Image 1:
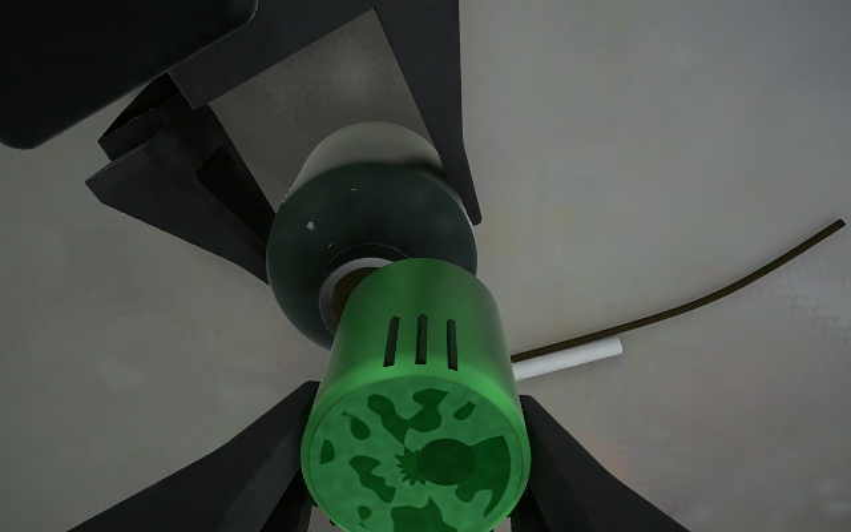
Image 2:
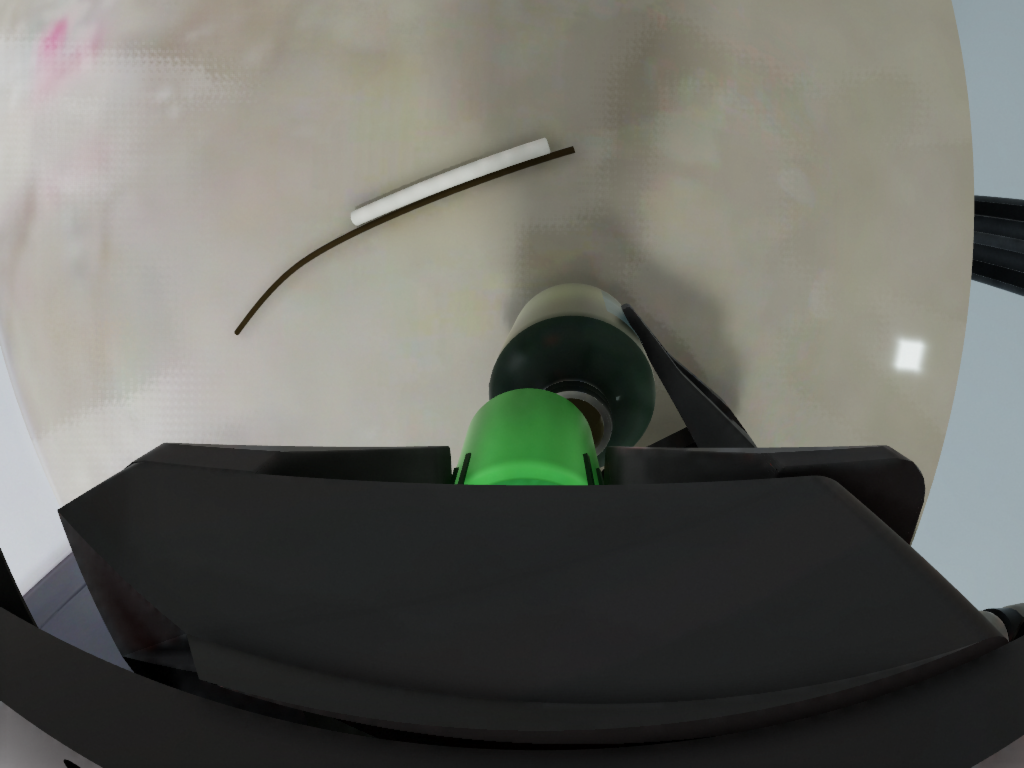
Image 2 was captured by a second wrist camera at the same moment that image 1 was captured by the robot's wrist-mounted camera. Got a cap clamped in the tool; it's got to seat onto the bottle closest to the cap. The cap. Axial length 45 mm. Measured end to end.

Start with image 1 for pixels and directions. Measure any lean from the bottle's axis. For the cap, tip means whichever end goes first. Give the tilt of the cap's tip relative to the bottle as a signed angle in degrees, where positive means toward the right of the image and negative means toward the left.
+5°

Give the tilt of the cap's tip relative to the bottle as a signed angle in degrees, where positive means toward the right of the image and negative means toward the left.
+5°

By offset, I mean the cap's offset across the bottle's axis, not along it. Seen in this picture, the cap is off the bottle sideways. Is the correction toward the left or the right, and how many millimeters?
Toward the left, 11.7 mm

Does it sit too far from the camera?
Yes.

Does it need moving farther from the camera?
No.
